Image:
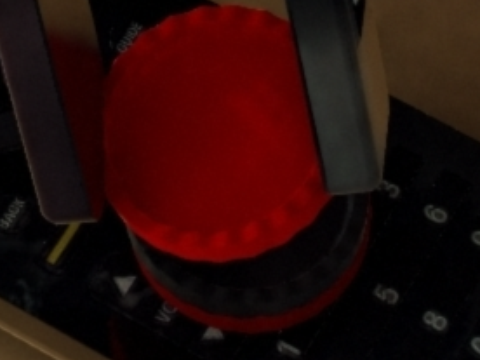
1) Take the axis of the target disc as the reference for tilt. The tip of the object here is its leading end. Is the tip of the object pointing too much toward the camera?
No
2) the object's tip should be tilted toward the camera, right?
yes
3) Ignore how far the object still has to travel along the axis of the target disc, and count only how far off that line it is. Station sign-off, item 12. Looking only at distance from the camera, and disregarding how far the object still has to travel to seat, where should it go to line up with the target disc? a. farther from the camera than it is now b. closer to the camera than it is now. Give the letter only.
a
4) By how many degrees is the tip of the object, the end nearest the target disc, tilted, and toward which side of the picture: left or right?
12° to the right
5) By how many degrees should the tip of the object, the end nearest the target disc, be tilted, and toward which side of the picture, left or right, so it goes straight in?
12° to the left
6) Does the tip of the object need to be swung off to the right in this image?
No.
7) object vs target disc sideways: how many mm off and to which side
3 mm, left
